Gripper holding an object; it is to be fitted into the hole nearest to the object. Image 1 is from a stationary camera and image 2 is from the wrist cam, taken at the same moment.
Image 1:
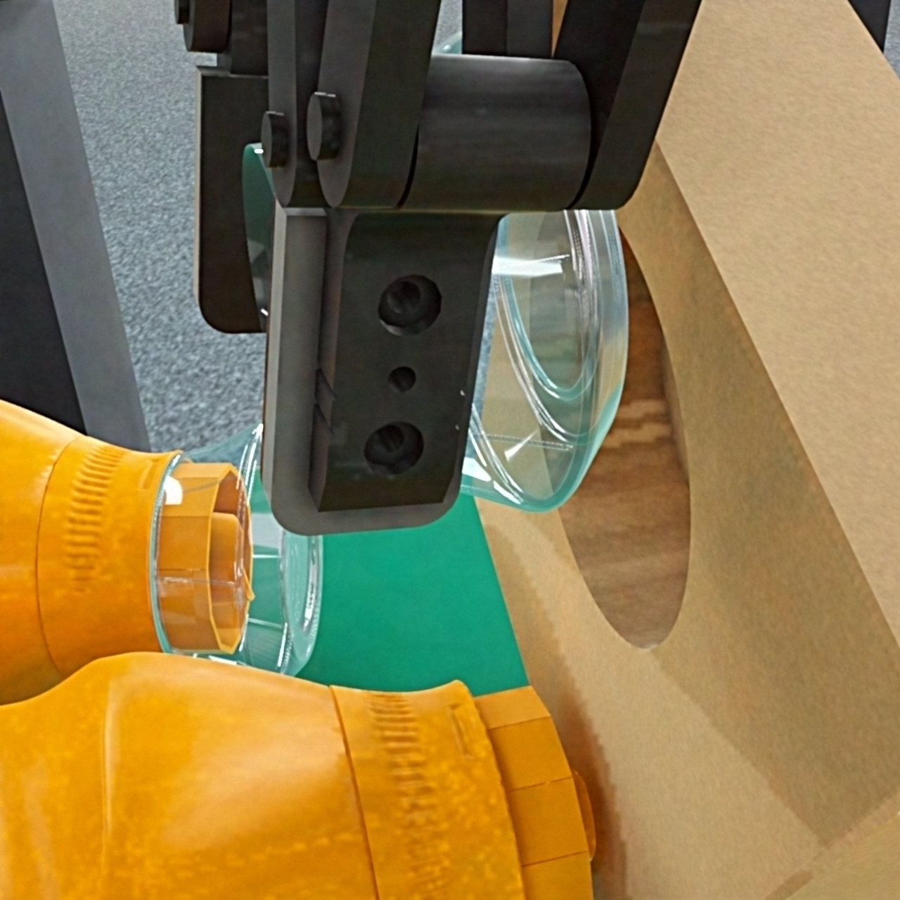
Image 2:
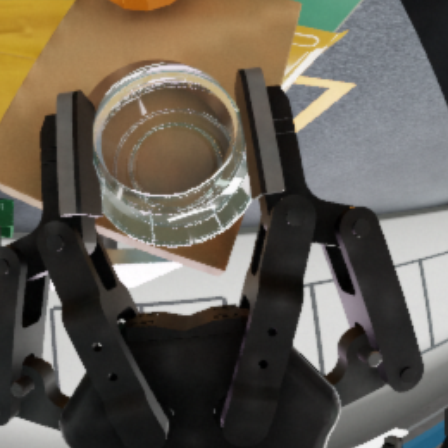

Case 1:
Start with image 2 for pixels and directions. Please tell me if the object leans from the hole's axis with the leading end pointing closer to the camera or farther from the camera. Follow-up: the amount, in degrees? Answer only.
farther, 1°
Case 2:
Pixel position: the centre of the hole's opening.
[154, 123]
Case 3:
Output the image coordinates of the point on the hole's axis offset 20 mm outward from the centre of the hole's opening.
[150, 99]
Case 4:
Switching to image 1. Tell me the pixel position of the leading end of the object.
[553, 269]
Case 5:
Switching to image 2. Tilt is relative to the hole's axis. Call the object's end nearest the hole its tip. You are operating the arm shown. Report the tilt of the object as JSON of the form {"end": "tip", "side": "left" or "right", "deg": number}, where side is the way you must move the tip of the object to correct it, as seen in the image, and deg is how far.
{"end": "tip", "side": "left", "deg": 4}
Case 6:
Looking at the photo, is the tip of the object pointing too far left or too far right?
It's pointing too far right.
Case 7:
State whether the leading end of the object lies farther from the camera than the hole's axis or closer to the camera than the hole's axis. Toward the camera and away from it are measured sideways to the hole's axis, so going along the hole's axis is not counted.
closer
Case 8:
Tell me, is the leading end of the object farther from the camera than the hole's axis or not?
no
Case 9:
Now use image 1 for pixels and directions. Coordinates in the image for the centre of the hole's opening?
[596, 421]
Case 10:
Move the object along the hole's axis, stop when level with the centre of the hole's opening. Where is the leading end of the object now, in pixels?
[581, 265]
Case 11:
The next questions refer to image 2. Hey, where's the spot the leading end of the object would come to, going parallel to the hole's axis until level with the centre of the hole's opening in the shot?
[175, 169]
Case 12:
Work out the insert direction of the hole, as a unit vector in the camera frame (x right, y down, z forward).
[-0.01, 0.41, 0.91]
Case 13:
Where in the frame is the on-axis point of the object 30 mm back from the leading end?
[166, 135]
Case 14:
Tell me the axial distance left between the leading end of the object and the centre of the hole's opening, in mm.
4.0 mm
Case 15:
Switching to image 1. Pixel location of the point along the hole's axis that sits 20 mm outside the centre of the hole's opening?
[459, 445]
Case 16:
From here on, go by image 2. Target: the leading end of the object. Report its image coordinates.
[175, 166]
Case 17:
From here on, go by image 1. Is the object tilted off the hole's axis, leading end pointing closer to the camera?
no
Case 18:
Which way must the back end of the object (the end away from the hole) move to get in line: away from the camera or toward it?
Away from the camera
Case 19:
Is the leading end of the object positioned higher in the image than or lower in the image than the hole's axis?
higher
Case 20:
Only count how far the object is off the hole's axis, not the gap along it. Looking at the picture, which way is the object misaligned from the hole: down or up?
Up
